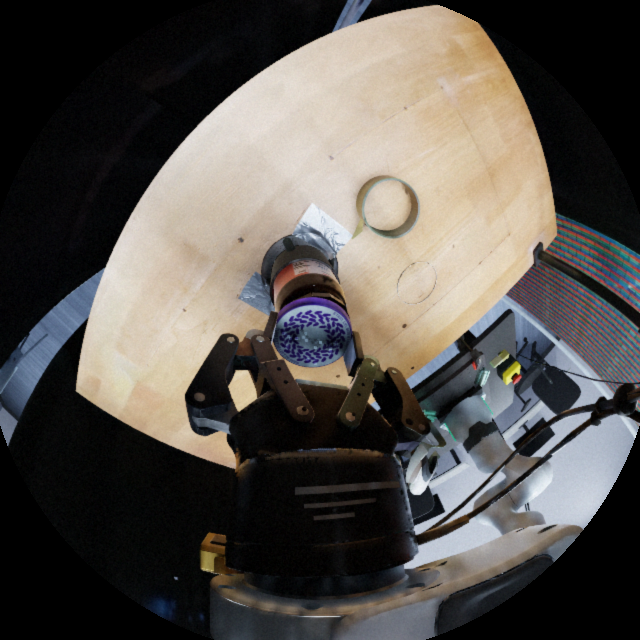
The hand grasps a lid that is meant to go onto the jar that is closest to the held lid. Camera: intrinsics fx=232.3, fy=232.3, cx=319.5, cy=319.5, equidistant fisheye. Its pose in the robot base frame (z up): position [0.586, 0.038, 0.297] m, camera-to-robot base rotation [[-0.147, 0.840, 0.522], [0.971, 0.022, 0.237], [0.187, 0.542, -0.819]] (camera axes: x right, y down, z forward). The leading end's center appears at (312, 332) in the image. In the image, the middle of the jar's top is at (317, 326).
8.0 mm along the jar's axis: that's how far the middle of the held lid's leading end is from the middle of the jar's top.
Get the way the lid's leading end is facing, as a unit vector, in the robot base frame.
[-0.01, 0.14, -0.99]
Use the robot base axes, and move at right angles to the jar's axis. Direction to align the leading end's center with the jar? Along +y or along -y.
+y
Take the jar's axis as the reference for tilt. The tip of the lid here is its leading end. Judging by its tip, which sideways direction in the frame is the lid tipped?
Right
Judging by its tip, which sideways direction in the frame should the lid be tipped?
Left
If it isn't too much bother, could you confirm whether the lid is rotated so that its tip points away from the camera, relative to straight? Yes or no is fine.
Yes
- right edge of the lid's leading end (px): (351, 324)
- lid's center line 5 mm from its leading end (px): (312, 336)
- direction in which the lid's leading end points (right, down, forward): [-0.05, -0.54, 0.84]
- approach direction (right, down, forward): [-0.19, -0.54, 0.82]
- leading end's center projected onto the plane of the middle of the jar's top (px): (310, 327)
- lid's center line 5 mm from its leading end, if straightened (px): (313, 336)
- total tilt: 8 degrees
